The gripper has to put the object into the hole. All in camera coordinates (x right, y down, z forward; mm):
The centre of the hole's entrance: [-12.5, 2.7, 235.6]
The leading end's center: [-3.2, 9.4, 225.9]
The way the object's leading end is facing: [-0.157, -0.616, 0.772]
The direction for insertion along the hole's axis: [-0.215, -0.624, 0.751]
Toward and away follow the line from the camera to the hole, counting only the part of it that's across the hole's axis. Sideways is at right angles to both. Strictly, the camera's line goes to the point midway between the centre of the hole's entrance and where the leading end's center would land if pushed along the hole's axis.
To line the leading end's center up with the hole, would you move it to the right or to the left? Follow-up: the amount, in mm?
Left, 6.6 mm

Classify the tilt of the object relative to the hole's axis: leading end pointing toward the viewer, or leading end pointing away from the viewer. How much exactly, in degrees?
Away, 2 deg

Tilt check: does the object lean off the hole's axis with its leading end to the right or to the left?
Right
